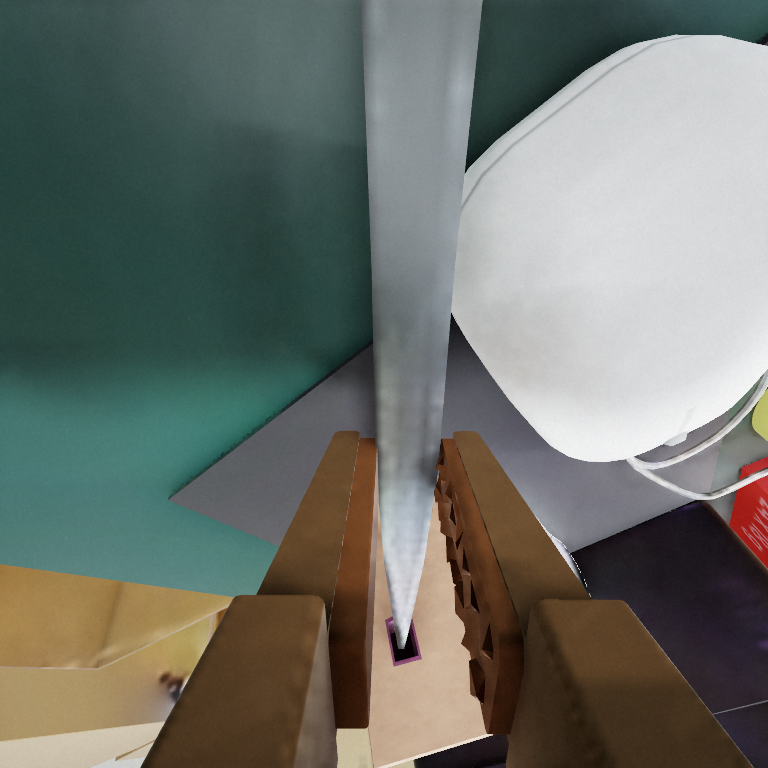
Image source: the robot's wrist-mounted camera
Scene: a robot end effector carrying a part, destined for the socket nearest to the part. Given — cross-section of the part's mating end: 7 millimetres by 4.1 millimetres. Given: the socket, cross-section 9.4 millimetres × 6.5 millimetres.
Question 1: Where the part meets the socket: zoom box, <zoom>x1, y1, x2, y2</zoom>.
<zoom>340, 570, 470, 700</zoom>
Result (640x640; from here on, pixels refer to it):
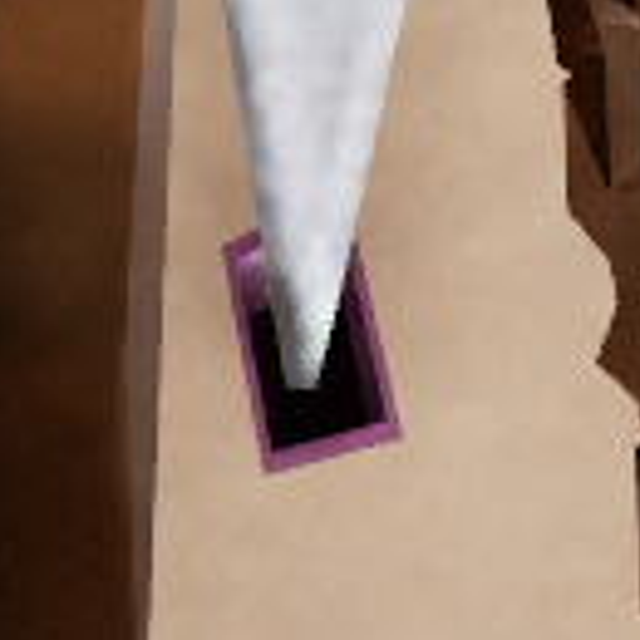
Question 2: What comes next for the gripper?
Swing the part's back end 10.7° down in the image, pivoting on its leading end. Roll it 12.7° counterclockwise, as seen from its back end. Then push it straight in.
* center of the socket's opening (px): (308, 334)
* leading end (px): (299, 315)
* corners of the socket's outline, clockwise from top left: (233, 253), (342, 225), (387, 420), (271, 452)
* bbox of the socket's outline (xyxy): [233, 225, 387, 452]
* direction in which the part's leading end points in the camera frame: [0.01, 0.83, 0.56]
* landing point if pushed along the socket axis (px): (299, 323)
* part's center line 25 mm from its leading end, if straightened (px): (297, 186)
